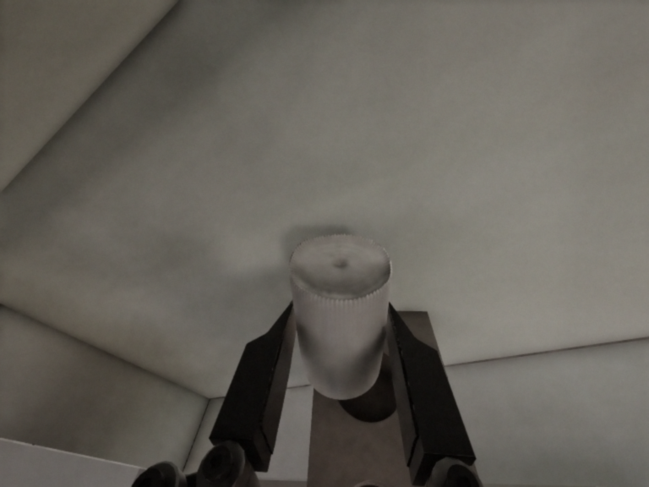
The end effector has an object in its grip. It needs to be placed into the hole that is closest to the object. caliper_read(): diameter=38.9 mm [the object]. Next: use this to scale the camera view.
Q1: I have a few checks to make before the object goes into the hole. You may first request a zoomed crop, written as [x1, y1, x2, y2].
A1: [210, 197, 500, 487]
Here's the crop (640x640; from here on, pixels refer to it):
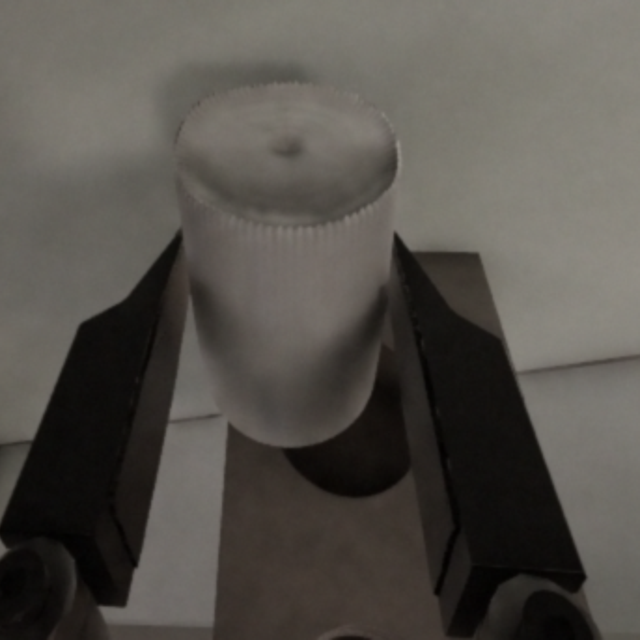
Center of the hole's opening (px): [345, 403]
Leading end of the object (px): [288, 358]
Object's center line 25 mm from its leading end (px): [287, 289]
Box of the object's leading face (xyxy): [207, 287, 372, 450]
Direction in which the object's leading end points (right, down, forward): [0.05, 0.82, 0.57]
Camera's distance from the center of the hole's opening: 16.0 cm
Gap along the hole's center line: 25.8 mm
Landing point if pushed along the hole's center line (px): [288, 403]
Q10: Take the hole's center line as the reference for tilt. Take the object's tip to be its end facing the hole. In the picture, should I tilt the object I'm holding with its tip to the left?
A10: Yes
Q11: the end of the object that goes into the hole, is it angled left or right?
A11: right
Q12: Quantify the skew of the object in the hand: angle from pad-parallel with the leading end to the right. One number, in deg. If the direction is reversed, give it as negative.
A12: 0
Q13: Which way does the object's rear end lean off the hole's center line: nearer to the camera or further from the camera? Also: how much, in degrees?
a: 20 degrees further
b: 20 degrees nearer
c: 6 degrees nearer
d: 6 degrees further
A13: d
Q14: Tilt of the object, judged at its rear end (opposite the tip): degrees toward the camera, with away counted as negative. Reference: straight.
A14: -6°
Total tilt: 7 degrees
